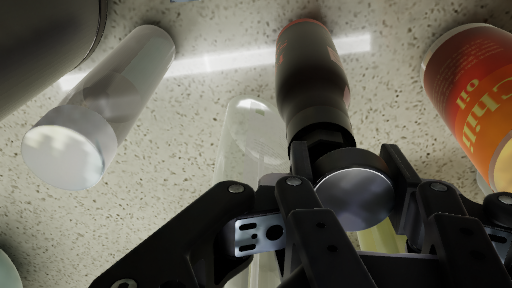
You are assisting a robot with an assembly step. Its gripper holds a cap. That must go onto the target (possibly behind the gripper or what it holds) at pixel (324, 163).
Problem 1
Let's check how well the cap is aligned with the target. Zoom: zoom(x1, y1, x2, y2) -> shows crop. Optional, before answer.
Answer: zoom(260, 80, 440, 260)
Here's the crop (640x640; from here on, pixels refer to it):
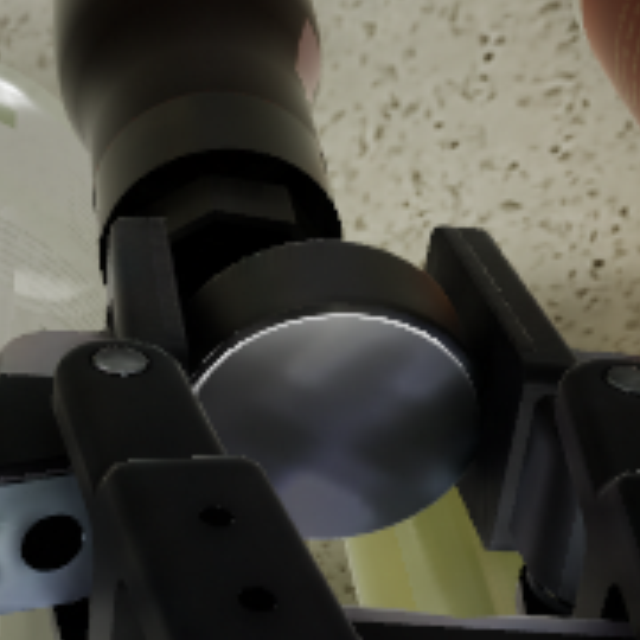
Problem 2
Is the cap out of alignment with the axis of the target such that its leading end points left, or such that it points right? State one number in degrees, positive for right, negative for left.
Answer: 0.2
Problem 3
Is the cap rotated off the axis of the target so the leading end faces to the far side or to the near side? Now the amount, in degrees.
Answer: 1.6° to the far side
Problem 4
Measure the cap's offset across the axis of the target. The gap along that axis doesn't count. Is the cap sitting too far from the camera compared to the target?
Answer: No
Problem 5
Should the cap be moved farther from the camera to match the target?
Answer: Yes
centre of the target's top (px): [227, 297]
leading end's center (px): [311, 358]
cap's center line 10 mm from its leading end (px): [325, 416]
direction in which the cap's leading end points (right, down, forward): [0.06, -0.53, 0.85]
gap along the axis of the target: 21.5 mm
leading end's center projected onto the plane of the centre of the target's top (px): [284, 250]
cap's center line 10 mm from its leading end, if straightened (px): [325, 417]
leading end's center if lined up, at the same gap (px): [247, 408]
